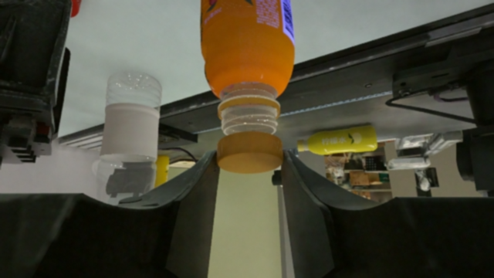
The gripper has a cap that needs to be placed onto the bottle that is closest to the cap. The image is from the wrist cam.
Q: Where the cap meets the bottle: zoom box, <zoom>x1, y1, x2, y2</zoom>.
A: <zoom>200, 80, 300, 180</zoom>
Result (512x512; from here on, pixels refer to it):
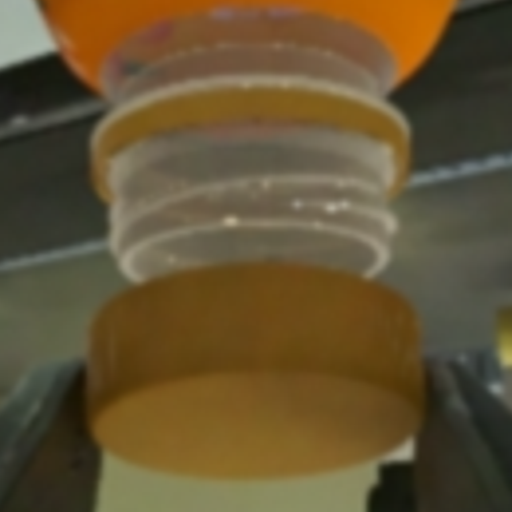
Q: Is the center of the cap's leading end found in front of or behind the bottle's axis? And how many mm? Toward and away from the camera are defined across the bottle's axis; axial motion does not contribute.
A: in front, 2.2 mm
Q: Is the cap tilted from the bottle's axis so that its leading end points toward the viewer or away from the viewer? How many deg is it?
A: away, 11 degrees
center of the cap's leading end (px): x=253, y=338
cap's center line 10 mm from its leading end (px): x=255, y=417
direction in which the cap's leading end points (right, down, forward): [-0.02, -0.90, 0.43]
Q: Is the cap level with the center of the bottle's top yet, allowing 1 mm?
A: no
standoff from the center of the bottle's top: 9.6 mm
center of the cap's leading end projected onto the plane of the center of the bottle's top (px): x=251, y=260
